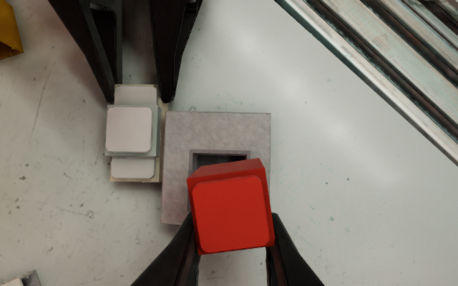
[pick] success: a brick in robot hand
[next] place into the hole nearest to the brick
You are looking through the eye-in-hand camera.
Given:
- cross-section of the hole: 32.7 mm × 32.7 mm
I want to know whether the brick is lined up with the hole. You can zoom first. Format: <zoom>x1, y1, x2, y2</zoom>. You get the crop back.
<zoom>160, 90, 320, 250</zoom>
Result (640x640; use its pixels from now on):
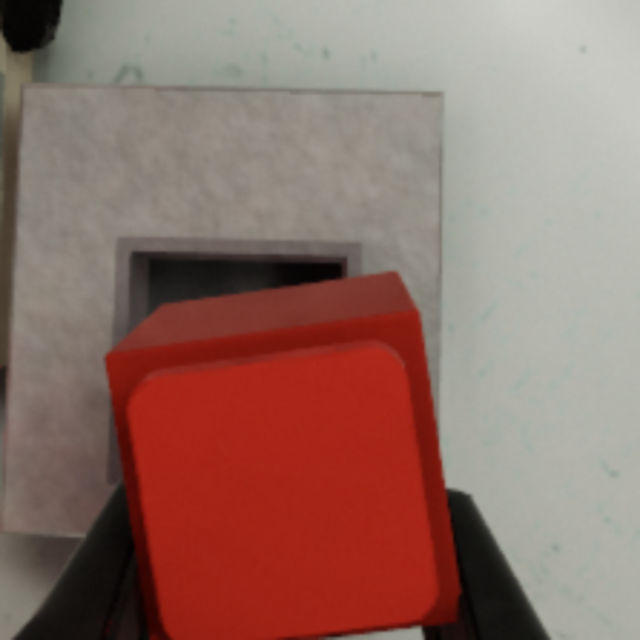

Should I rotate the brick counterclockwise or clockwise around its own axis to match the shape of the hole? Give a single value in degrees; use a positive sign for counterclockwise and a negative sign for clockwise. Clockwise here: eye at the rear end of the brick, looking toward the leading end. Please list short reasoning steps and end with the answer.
Across its leading end, its midline runs from [178, 421] to [415, 388]
Matched to the hole, that would run from [177, 401] to [416, 408]
So it's rolled about 10° counterclockwise
Answer: -10

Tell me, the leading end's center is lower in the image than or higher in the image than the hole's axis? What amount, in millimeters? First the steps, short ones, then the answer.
Leading end at [296, 404], hole at [235, 362]
Gap along the axis ≈ 19.0 mm
Pushed straight in, it lands at [297, 395]
Its miss has a component of 32.8 px down in the image
Scale that way ≈ 6.75 px/mm
Offset = 32.8 / 6.75 = 4.9 mm
Answer: lower, 4.9 mm

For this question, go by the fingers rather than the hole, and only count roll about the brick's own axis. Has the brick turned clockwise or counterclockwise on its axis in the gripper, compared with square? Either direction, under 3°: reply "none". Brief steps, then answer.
Across its leading end, its midline runs from [178, 421] to [415, 388]
Square in the fingers, that would run from [177, 400] to [416, 409]
So it's rolled about 10° counterclockwise
Answer: counterclockwise

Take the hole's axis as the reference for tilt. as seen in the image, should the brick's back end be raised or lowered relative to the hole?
it should be raised.

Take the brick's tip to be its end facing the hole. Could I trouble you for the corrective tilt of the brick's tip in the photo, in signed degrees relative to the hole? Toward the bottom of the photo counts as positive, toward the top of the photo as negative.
+8°

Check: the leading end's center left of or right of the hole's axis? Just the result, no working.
right

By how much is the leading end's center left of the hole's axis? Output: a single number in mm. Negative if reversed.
-9.1

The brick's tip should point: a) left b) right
a
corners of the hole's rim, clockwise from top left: [130, 250], [347, 256], [343, 476], [122, 470]
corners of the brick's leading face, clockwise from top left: [160, 304], [398, 270], [432, 505], [196, 536]
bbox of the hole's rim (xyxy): [122, 250, 347, 476]
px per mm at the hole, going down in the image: 6.7
